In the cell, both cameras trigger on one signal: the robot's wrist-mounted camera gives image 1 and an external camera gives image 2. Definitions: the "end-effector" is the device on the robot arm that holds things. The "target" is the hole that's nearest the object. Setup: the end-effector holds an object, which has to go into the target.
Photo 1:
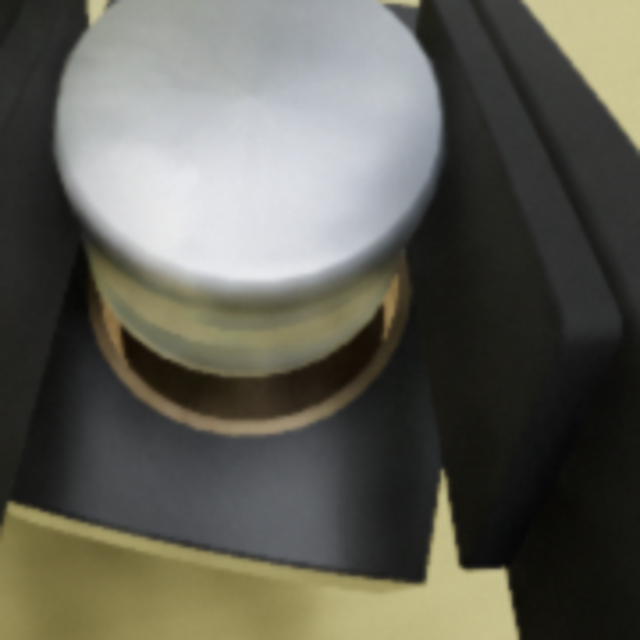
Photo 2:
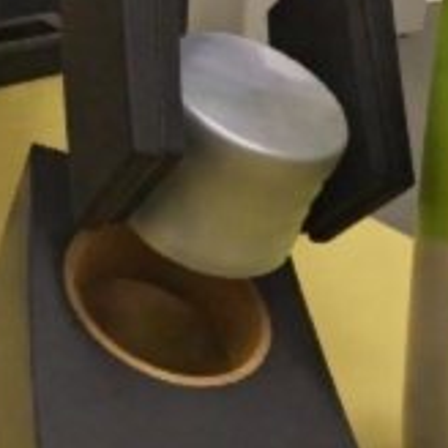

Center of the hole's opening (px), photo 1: (248, 277)
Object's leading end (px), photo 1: (243, 230)
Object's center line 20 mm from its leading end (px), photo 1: (249, 115)
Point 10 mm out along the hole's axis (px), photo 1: (245, 239)
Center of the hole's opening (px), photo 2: (170, 294)
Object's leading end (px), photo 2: (202, 212)
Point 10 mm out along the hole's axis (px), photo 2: (192, 248)
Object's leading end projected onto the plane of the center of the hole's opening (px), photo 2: (166, 286)
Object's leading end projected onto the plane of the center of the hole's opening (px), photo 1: (249, 291)

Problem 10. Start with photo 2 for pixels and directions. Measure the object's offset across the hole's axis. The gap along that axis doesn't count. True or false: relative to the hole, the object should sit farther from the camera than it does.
False

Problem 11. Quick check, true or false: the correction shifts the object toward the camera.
True

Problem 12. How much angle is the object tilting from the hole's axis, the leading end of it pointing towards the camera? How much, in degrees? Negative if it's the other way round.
-1.6

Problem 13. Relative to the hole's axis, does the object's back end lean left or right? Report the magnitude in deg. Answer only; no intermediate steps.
Left, 3.1°

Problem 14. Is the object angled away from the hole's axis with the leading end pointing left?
No

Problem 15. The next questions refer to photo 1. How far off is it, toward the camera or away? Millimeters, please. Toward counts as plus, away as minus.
+1.7 mm
